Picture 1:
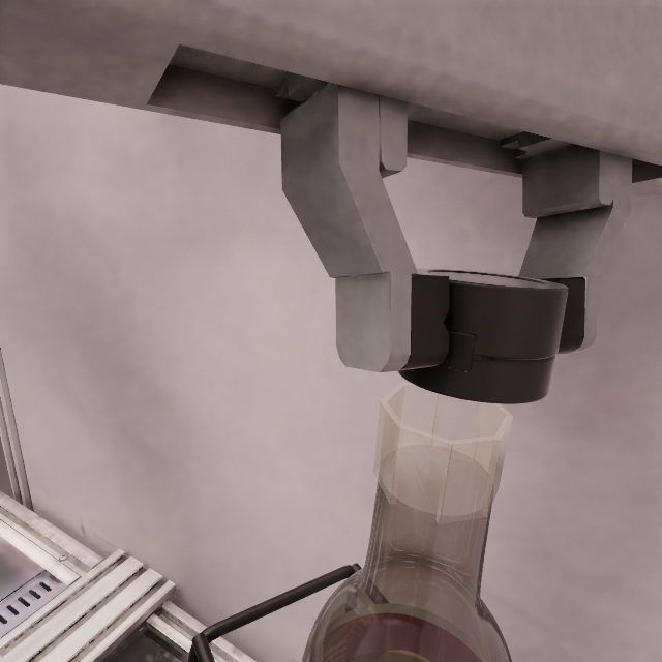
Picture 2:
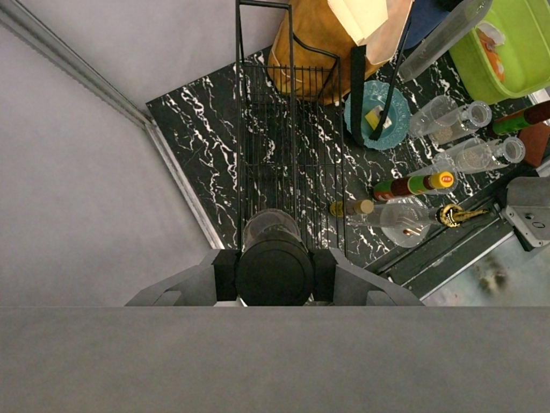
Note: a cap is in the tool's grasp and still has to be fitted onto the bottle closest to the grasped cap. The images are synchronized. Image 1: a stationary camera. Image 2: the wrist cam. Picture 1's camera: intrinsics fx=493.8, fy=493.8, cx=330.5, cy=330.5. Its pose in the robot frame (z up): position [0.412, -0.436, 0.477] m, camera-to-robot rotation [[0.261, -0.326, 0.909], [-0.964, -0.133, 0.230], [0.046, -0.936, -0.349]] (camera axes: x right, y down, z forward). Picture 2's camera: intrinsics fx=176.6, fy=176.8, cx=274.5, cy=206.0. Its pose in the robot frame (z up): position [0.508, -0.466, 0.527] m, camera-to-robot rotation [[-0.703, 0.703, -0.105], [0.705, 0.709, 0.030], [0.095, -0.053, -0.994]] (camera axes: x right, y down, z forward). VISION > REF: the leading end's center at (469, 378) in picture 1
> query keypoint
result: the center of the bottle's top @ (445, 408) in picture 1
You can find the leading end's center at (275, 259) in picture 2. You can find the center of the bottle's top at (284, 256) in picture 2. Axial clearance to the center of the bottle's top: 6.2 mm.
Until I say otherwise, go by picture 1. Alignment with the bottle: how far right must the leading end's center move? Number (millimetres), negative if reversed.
-4.3

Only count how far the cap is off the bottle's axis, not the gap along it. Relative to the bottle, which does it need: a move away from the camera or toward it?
toward

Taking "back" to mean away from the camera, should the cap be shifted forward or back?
forward

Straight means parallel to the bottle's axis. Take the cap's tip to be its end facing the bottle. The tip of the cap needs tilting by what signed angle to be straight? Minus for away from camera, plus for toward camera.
-8°

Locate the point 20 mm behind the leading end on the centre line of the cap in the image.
(482, 290)

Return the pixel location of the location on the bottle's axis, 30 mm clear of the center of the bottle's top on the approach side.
(464, 278)

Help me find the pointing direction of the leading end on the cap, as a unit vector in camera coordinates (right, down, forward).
[-0.08, 0.97, 0.21]

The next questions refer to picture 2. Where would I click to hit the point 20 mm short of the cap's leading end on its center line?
(274, 275)

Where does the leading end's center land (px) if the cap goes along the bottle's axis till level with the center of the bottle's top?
(274, 257)

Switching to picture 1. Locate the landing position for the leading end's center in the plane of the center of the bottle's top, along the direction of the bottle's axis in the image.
(466, 402)
